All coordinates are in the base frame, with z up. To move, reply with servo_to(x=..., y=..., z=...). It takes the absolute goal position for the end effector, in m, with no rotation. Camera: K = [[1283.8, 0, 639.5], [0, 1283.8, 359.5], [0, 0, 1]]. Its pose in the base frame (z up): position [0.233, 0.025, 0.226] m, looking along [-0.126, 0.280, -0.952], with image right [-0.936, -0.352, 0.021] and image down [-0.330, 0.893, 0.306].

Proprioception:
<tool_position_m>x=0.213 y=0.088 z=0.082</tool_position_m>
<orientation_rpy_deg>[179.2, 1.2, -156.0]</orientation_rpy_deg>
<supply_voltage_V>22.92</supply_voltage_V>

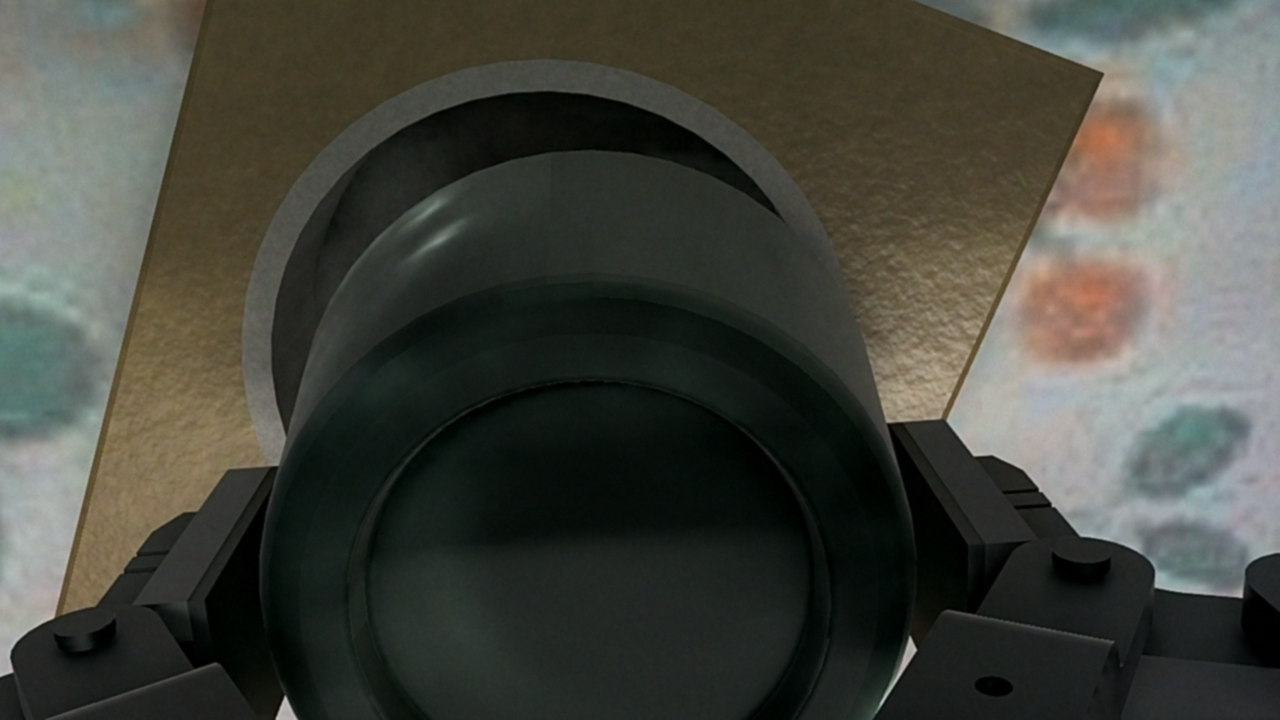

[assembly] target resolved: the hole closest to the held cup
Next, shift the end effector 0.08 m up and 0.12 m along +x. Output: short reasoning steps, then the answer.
Now at x=0.213 y=0.088 z=0.082
Move by x=0.120 y=0.000 z=0.080
x: 0.213 + 0.120 = 0.333
y: 0.088 + 0.000 = 0.088
z: 0.082 + 0.080 = 0.162
=> servo_to(x=0.333, y=0.088, z=0.162)

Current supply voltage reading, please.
22.92 V

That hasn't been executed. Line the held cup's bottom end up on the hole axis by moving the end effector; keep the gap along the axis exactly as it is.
servo_to(x=0.221, y=0.085, z=0.082)
